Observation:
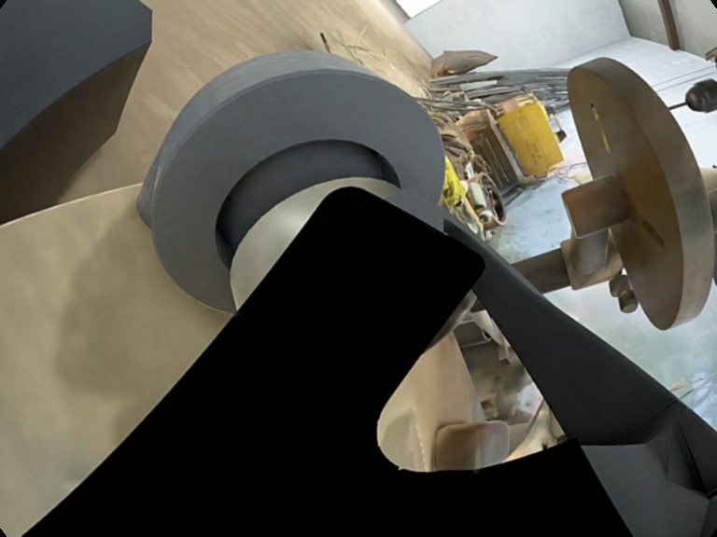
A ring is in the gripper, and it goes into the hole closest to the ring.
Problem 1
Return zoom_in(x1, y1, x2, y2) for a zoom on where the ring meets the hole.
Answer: zoom_in(130, 20, 430, 320)
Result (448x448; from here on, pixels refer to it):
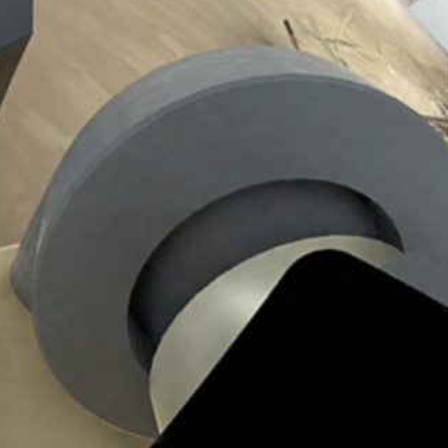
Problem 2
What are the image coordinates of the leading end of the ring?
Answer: [298, 361]
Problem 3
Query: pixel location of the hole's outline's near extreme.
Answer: [221, 196]
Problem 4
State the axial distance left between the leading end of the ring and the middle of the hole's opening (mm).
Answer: 12 mm
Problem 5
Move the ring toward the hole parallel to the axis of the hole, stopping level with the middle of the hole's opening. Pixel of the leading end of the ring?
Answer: [278, 319]
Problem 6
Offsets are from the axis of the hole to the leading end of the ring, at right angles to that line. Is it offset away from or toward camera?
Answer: Away
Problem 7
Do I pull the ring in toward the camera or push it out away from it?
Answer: Pull it in toward the camera, 3 mm.
